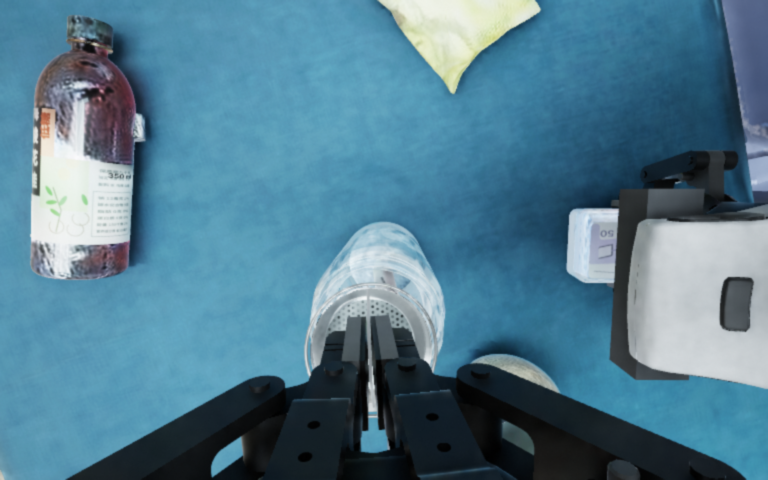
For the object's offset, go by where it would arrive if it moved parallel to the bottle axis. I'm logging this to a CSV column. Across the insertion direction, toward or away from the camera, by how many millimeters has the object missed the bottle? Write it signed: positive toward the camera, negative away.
-1.9
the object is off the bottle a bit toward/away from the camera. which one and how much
away, 1.9 mm
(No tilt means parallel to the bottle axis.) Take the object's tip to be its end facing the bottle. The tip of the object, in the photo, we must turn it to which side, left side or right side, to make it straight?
right
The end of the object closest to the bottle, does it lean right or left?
It leans left.
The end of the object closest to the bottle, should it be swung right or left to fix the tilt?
It should be swung right.
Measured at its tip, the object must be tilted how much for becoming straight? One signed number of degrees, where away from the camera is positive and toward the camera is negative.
-11°
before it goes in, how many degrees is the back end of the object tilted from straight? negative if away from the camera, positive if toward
+11°
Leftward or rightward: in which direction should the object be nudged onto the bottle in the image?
Rightward
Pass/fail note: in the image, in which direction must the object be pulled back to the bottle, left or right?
Right
